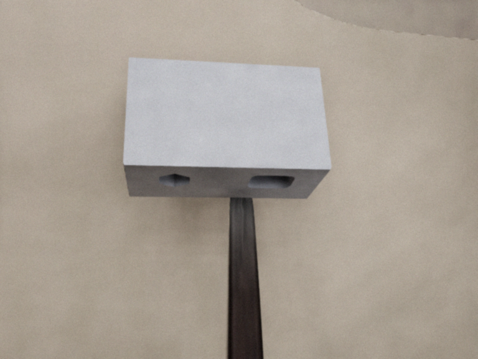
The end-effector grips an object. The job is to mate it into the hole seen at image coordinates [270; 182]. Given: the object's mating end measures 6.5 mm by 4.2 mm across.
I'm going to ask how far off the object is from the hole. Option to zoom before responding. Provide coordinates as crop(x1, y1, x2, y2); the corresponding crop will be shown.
crop(170, 100, 390, 320)
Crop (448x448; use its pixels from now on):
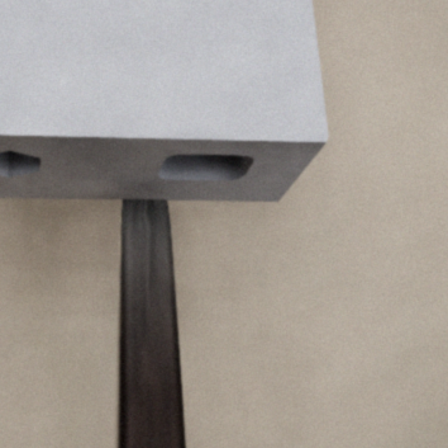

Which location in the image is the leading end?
(144, 200)

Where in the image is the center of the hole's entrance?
(205, 168)

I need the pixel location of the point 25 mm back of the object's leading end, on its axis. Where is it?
(149, 422)

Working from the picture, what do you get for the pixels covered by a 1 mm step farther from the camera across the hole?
3.3

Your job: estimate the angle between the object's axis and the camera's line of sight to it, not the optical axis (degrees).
73°

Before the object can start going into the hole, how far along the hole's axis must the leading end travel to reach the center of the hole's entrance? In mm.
1.6 mm

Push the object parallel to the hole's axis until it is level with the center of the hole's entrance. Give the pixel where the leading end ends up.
(144, 187)

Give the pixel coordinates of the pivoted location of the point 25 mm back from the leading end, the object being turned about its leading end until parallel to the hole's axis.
(154, 421)

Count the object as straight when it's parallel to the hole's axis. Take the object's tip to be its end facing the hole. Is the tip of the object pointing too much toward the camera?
Yes

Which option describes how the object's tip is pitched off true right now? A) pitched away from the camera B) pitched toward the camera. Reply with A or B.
B

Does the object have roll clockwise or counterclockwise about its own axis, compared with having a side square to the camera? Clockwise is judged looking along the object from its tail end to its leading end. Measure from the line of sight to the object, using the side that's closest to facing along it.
Clockwise

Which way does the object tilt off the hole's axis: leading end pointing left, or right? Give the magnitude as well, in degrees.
Right, 1°

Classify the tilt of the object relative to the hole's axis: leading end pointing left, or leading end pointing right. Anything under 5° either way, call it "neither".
neither

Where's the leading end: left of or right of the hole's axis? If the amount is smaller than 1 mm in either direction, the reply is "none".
Left

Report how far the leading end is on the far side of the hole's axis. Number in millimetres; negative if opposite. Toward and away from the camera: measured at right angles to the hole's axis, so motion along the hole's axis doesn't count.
+5.0
